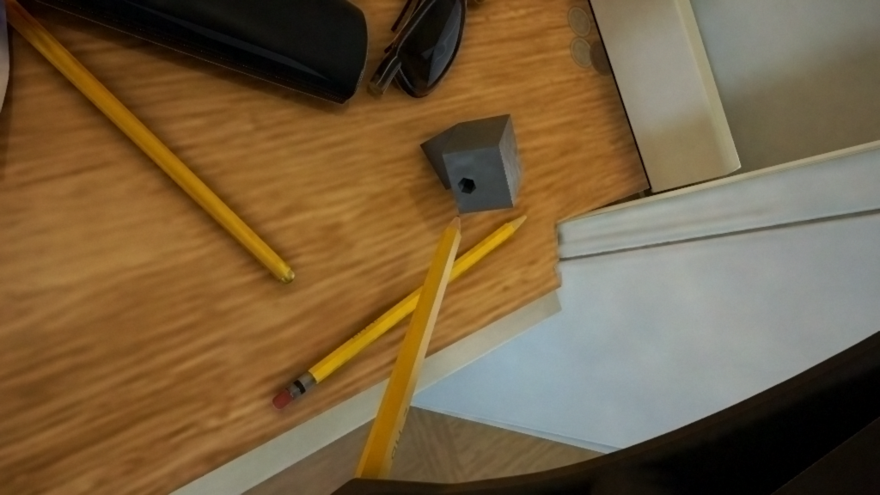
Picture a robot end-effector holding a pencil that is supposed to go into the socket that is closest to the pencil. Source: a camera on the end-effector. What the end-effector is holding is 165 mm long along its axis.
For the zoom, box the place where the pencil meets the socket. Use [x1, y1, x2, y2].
[410, 140, 530, 260]
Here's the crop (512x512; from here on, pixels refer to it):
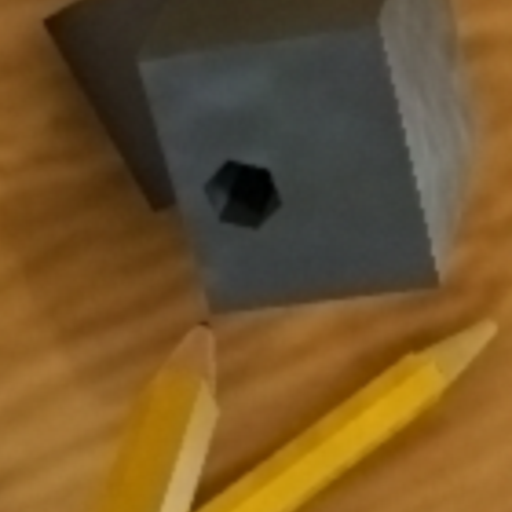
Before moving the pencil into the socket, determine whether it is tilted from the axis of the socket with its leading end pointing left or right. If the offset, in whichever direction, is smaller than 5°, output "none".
none
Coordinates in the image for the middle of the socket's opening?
[242, 195]
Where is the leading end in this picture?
[204, 325]
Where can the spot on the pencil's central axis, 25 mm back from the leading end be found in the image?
[158, 464]
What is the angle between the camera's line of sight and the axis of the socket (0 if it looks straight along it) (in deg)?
31°
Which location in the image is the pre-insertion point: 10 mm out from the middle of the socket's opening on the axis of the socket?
[223, 241]
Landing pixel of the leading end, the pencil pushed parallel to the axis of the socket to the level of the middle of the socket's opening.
[256, 199]
